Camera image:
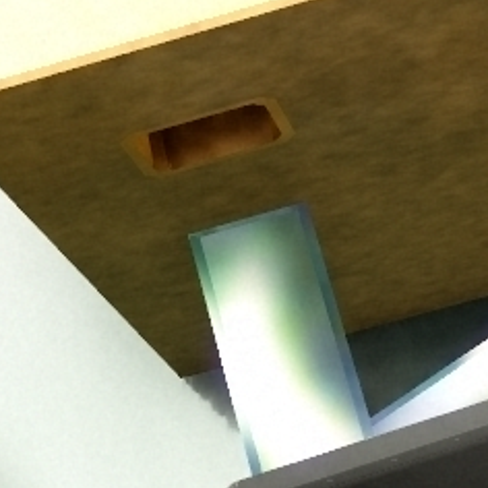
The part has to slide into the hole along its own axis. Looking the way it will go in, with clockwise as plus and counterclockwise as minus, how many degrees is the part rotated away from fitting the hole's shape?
+7°
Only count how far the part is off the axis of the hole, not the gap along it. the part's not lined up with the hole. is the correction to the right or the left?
to the left
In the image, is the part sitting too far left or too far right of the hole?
Right
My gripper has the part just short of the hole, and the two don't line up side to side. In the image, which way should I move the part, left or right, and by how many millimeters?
Left, 1.7 mm
